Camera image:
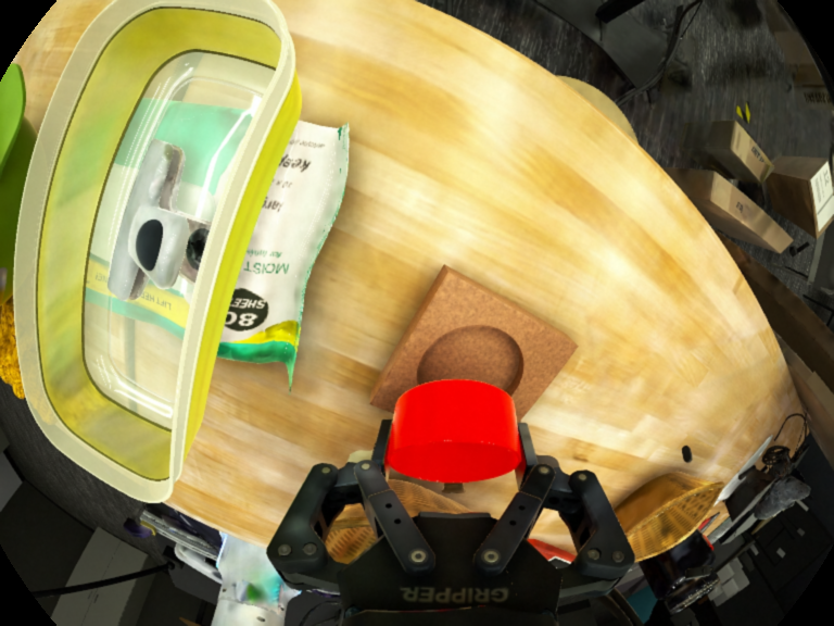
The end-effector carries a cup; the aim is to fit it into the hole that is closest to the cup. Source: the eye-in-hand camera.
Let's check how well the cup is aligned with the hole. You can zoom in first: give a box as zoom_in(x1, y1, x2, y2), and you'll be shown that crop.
zoom_in(330, 270, 590, 530)
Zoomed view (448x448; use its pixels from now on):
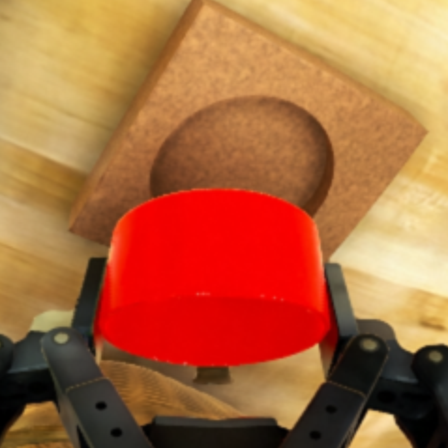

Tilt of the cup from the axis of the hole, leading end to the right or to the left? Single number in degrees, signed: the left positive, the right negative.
-12.8

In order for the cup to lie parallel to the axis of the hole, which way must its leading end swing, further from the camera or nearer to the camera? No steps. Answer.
Further

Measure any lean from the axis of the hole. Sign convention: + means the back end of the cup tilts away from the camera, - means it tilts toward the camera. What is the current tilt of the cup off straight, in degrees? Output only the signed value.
+20.5

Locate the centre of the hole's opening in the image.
(244,181)

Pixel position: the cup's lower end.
(215,241)

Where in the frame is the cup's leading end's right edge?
(317,230)

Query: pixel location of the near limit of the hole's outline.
(222,100)

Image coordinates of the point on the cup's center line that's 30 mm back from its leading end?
(214,322)

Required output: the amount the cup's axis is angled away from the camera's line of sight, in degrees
62.2 degrees

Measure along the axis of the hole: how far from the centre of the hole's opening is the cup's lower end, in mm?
29.7 mm

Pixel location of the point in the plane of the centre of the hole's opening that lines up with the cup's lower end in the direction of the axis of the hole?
(204,193)

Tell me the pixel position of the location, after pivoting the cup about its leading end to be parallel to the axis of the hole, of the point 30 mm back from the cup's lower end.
(229,302)
